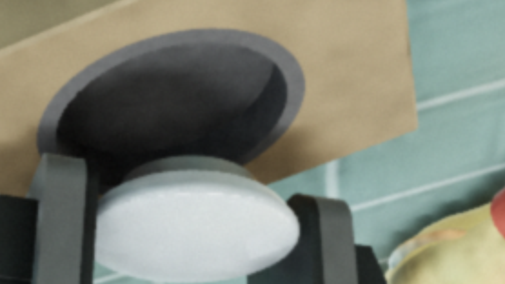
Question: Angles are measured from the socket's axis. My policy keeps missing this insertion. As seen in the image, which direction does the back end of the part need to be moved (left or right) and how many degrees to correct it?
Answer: Right, 13 degrees
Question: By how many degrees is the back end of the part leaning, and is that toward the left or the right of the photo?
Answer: 13°, toward the left.
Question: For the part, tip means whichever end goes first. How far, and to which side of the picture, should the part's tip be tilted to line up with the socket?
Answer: 13° to the left
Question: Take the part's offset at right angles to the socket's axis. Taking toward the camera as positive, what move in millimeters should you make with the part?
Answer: 5.8 mm
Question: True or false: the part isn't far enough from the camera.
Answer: False
